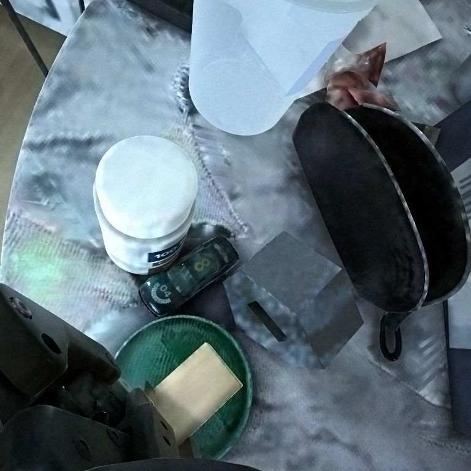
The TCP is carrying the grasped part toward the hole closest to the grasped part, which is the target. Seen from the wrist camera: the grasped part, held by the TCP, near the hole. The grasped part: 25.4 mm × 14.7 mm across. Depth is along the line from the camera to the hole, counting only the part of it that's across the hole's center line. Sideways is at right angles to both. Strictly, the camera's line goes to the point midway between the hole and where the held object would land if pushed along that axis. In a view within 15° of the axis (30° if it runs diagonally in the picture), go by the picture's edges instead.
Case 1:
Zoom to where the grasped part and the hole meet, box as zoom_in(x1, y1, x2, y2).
zoom_in(170, 250, 360, 440)
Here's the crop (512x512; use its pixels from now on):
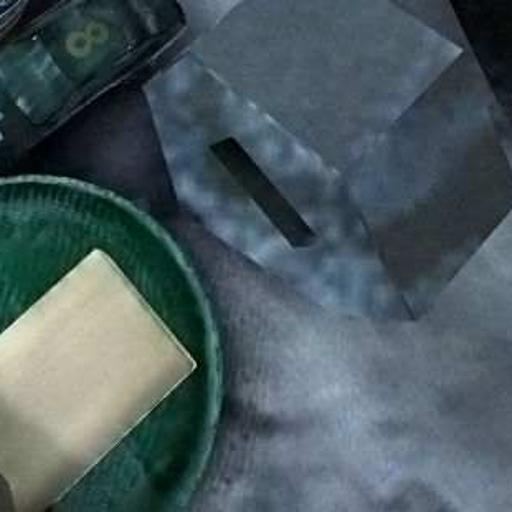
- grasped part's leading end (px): [148, 306]
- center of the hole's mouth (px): [263, 193]
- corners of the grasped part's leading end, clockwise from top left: [97, 246], [107, 254], [198, 365], [194, 366]
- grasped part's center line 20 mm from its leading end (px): [60, 389]
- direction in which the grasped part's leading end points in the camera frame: [0.75, -0.63, 0.20]
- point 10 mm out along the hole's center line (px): [228, 228]
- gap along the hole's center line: 32.9 mm
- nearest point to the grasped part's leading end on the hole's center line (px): [142, 313]
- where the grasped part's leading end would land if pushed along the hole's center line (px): [275, 181]
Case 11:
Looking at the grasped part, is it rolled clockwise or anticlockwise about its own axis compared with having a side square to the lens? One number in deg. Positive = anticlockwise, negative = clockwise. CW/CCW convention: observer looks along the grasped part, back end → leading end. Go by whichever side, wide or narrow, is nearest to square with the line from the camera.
5
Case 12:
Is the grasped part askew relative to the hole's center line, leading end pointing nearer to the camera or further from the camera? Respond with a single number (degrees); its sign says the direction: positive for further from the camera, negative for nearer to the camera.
-11
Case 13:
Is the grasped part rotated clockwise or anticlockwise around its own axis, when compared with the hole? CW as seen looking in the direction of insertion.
anticlockwise
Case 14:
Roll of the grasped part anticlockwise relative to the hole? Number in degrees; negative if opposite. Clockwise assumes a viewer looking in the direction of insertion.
15
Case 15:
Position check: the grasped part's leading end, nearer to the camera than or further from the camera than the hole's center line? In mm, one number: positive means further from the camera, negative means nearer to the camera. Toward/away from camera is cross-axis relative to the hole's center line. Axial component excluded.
-10.5
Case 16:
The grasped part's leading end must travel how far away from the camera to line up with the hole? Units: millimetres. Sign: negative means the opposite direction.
10.5
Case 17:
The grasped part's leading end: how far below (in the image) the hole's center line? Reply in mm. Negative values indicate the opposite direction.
-0.2
